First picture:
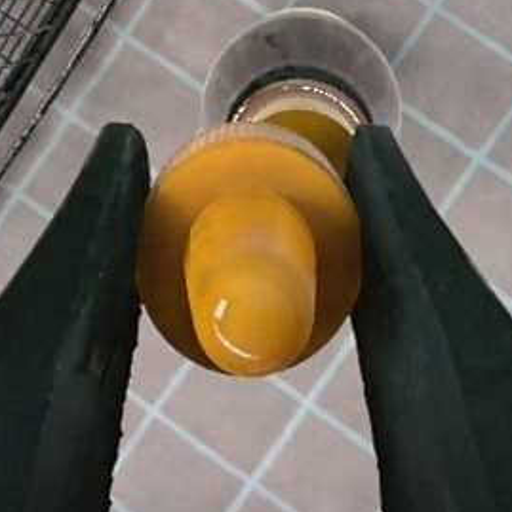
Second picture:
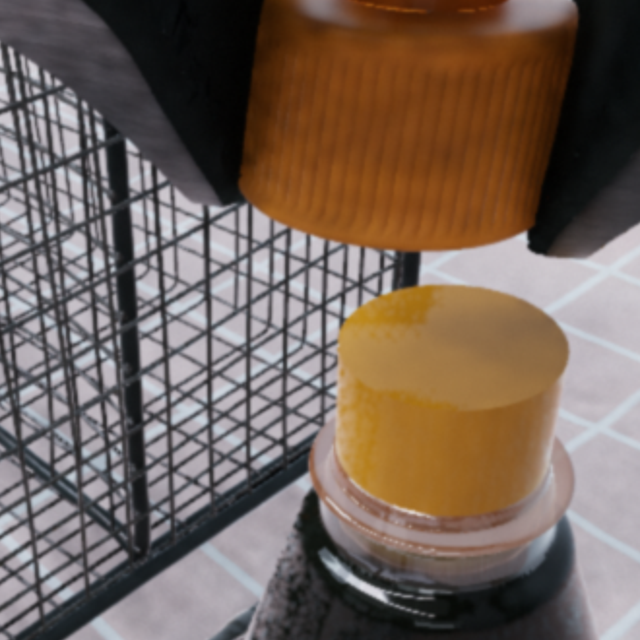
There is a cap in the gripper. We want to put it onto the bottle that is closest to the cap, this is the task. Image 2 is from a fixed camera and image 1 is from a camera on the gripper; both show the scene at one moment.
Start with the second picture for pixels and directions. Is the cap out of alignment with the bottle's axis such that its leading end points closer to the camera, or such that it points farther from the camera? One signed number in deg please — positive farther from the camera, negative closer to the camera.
-7
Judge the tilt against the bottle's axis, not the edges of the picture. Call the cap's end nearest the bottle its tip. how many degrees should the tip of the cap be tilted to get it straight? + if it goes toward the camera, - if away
-7°
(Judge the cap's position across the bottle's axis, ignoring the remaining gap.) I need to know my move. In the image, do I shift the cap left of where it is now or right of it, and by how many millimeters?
Right of it, 7.8 mm
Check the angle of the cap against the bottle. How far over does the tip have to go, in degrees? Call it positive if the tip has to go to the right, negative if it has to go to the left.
+6°
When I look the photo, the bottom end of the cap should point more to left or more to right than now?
right
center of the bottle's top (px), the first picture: (298, 178)
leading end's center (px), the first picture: (247, 224)
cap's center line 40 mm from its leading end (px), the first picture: (251, 308)
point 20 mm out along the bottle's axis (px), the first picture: (296, 212)
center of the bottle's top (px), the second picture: (449, 343)
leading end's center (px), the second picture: (387, 189)
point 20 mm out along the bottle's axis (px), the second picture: (464, 187)
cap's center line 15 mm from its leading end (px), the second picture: (410, 47)
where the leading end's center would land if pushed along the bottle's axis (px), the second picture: (379, 346)
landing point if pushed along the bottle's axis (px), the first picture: (256, 188)
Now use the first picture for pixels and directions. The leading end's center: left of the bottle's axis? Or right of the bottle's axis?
left
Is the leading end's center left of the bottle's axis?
yes
